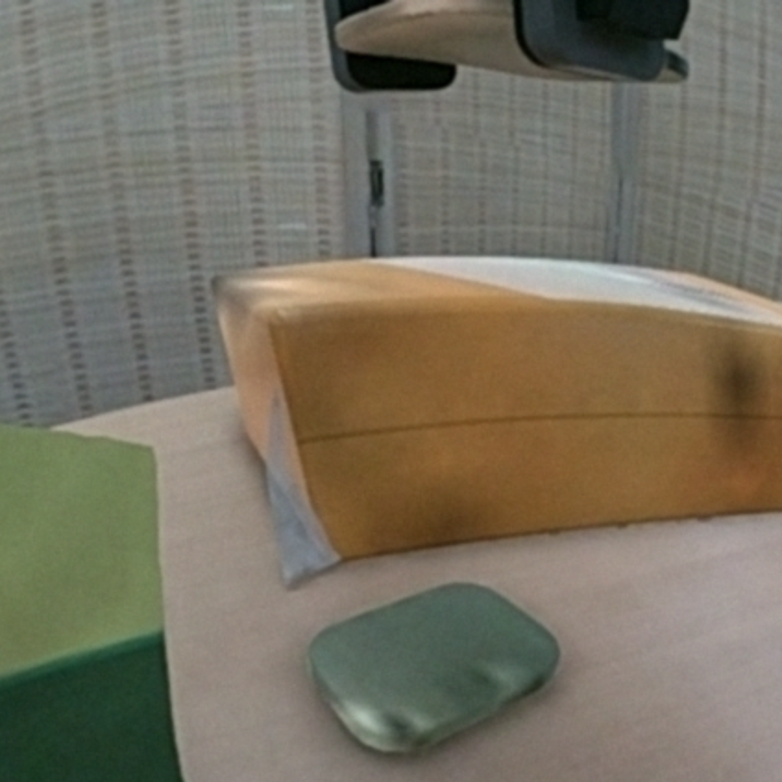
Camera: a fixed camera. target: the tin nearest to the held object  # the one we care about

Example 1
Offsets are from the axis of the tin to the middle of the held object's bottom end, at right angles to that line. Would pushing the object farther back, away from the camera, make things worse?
Yes
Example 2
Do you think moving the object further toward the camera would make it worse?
No
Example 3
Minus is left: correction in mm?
-10.9 mm
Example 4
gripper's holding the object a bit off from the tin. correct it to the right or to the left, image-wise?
to the left
